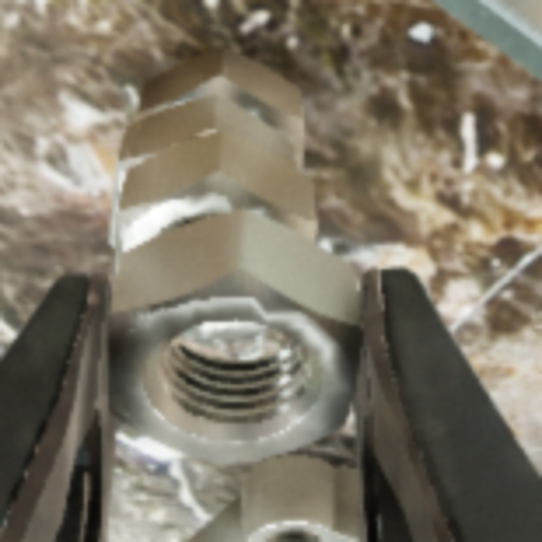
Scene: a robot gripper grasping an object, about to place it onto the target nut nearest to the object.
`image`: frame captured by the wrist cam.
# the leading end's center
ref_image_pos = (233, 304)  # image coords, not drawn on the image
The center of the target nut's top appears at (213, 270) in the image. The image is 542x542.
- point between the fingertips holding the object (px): (233, 326)
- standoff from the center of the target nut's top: 14 mm
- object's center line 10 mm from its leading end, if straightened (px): (231, 367)
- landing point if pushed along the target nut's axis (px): (235, 232)
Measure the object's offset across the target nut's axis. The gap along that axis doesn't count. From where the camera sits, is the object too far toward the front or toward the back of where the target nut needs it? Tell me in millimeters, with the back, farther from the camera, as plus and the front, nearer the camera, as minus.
-6 mm
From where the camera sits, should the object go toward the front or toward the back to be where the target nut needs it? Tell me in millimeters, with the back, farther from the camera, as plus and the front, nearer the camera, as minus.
+6 mm
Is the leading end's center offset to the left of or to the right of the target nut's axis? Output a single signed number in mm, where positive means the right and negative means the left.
2
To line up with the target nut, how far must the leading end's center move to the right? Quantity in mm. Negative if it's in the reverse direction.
-2
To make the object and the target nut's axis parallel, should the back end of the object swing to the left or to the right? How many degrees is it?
0 deg
